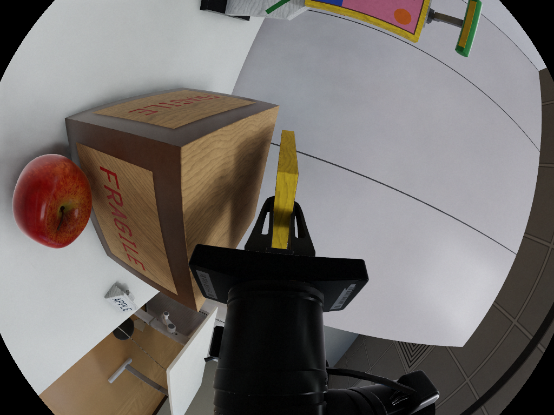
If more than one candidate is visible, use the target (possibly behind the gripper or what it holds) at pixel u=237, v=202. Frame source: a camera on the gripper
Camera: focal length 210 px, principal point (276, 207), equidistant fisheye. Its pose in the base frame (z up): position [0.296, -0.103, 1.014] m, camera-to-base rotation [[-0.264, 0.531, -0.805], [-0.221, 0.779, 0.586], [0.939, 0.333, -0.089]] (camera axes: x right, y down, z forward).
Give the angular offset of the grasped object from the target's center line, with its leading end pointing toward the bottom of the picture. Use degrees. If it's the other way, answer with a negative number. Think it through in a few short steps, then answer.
Leading end at (273, 212)
10 mm back along its center line: (281, 213)
If it were straight, that would be at (281, 215)
The difference has a component of 2.0 px toward the top of the picture
At about 0.83 px/mm, that's 2.0 / 0.83 = 2.4 mm
Its rear end leans asin(2.4 / 10) = 14° that way, so its leading end points toward the bottom of the picture
=> 14
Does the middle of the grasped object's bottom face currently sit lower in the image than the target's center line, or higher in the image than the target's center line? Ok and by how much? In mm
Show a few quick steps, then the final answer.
Leading end at (273, 212), target at (237, 202)
Gap along the axis ≈ 40.9 mm
Pushed straight on, it lands at (242, 201)
Its miss has a component of 2.4 px toward the top of the picture
Scale that way ≈ 0.84 px/mm
Offset = 2.4 / 0.84 = 2.9 mm
=> 2.9 mm higher
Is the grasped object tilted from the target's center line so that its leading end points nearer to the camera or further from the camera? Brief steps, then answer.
If it were straight, the grasped object would be seen about 84° from end-on
It's seen about 90° from end-on
Its rear end leans 90 - 84 = 6° further from the camera, so its leading end points nearer to the camera
=> nearer
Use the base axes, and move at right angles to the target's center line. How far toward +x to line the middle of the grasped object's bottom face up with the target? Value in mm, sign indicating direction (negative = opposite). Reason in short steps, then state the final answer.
Move toward the bottom of the picture ≈ 2.8 mm, along [0.62, 0.79, 0.00]
Move further from the camera ≈ -19.9 mm, along [-0.79, 0.62, 0.00]
x: 2.8 × 0.62 + -19.9 × -0.79 = 17.5 mm
=> 17.5
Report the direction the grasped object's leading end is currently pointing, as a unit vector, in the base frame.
[0.22, 0.14, -0.97]
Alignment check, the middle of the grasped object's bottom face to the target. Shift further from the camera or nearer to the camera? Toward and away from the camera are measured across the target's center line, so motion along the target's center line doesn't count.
nearer
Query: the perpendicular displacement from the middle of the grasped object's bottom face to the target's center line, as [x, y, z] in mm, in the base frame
[17.5, -10.0, 0.0]
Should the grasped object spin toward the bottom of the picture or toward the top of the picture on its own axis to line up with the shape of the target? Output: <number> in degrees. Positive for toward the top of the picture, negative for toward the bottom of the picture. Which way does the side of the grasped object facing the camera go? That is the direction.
-1
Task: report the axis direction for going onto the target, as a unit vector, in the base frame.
[0.00, 0.00, -1.00]
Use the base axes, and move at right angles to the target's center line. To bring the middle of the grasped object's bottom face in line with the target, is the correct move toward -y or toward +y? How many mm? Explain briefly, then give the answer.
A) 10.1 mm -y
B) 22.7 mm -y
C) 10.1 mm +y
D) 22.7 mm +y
Move toward the bottom of the picture ≈ 2.8 mm, along [0.62, 0.79, 0.00]
Move further from the camera ≈ -19.9 mm, along [-0.79, 0.62, 0.00]
y: 2.8 × 0.79 + -19.9 × 0.62 = -10.1 mm
=> A
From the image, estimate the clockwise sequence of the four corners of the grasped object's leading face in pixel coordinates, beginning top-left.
(282, 129), (272, 229), (265, 296), (277, 171)
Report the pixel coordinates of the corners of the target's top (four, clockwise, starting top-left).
(181, 147), (279, 105), (254, 217), (198, 312)
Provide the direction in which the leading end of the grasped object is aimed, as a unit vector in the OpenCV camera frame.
[-0.99, -0.10, -0.01]
